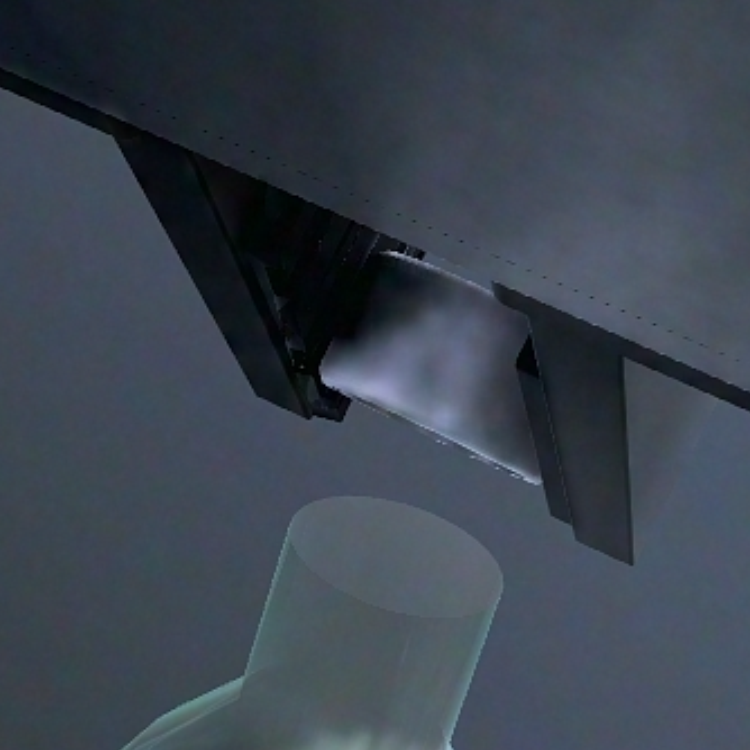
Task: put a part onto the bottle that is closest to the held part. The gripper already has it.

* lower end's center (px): (429,433)
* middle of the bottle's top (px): (396,555)
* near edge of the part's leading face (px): (439,433)
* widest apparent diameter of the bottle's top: 222 px
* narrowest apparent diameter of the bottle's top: 106 px
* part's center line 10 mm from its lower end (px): (474,339)
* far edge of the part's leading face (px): (421,433)
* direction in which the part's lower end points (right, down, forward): [-0.43, 0.90, 0.04]
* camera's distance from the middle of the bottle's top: 29.5 cm
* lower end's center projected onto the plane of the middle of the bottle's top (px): (391,551)
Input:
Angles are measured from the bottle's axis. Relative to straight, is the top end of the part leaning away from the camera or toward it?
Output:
It leans 28 degrees away from the camera.
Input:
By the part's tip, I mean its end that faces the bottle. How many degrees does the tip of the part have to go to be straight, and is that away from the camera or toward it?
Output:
28°, away from the camera
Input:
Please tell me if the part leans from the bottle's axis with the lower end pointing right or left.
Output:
left
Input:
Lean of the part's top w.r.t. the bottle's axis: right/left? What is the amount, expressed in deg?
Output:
8 deg right
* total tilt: 29 deg
